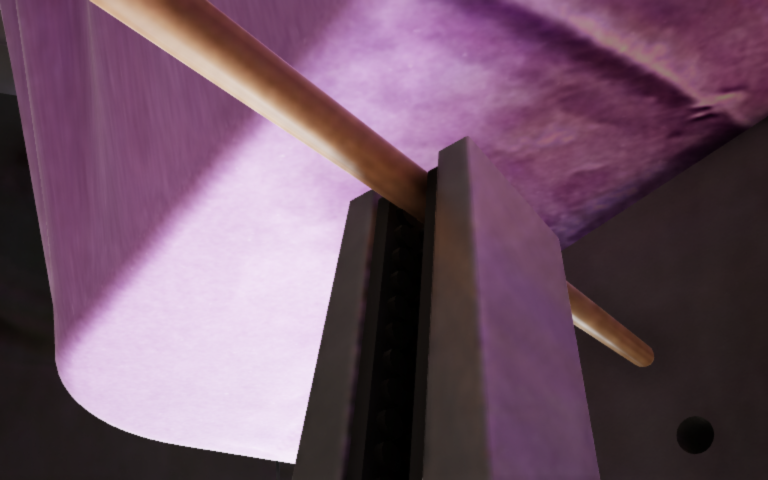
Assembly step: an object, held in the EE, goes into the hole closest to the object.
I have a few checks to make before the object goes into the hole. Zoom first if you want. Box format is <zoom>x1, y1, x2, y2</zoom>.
<zoom>530, 260, 750, 480</zoom>
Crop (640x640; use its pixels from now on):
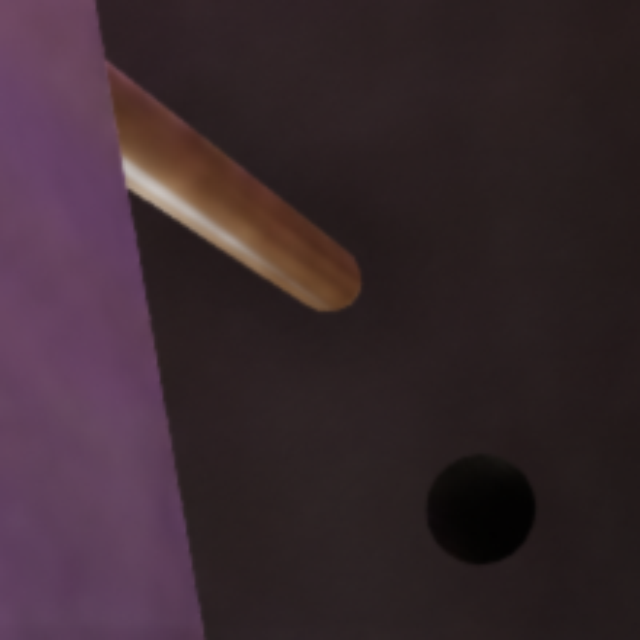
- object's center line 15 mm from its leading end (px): (229, 207)
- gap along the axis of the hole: 21 mm
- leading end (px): (339, 287)
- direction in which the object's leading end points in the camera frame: [0.61, 0.39, 0.69]

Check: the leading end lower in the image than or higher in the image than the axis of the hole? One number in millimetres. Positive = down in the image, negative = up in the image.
-8

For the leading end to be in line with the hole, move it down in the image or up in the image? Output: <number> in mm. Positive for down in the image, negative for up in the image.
8
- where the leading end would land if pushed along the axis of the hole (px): (472, 382)
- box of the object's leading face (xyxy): [308, 256, 370, 318]
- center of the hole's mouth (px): (480, 509)
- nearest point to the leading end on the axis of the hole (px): (344, 423)
